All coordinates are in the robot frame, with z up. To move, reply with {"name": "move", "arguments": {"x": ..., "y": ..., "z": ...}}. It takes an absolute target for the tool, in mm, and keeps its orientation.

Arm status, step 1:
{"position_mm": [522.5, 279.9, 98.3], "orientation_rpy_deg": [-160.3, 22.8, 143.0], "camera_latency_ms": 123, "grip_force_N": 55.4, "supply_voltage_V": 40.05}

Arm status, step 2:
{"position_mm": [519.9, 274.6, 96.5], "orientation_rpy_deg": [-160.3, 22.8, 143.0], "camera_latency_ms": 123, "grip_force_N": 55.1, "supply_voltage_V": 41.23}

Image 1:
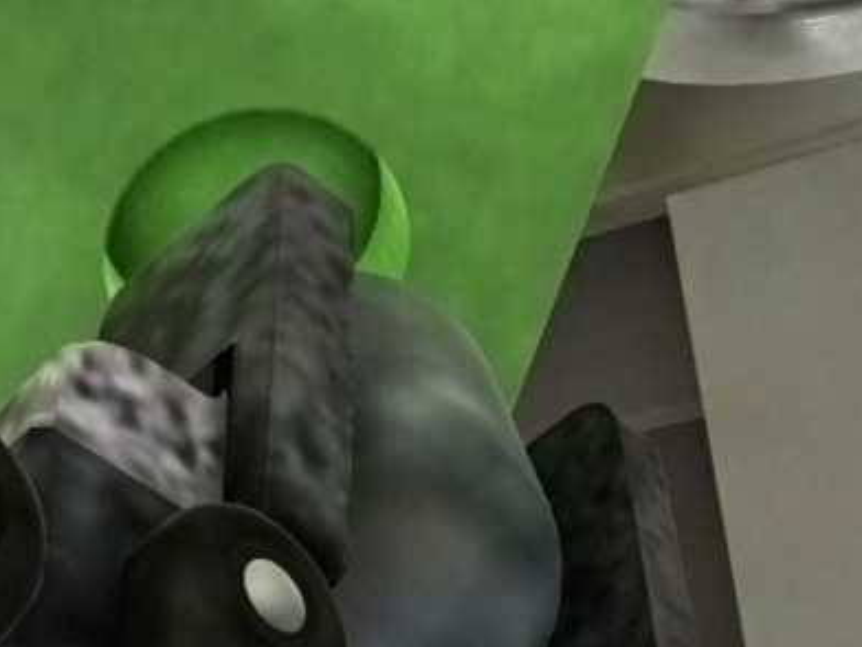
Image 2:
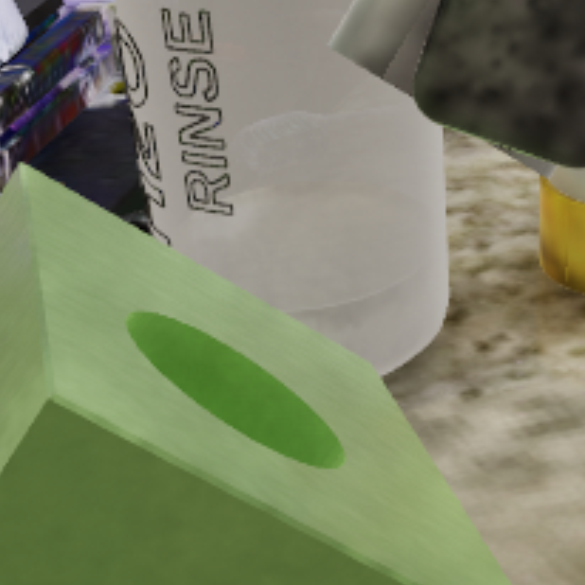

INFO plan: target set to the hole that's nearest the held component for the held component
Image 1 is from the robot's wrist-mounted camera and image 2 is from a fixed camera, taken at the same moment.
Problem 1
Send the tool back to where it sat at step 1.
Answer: {"name": "move", "arguments": {"x": 522.5, "y": 279.9, "z": 98.3}}
